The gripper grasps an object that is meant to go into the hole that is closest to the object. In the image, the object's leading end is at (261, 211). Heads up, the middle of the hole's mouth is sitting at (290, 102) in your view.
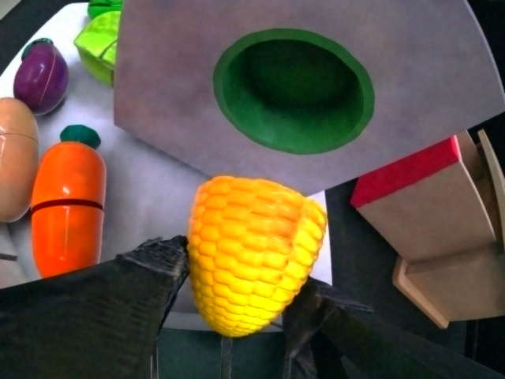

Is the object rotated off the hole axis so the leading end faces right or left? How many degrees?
1 degree left
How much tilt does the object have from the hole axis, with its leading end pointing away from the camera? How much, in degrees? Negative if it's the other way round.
1
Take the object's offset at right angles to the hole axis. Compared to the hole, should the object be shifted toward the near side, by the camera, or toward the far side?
Toward the near side, 22 mm.
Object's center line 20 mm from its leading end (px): (243, 274)
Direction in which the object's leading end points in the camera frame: [0.25, -0.85, 0.46]
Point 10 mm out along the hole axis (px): (285, 125)
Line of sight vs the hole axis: 39 degrees
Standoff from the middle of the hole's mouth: 26 mm
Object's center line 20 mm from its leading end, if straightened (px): (243, 274)
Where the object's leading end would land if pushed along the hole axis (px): (278, 147)
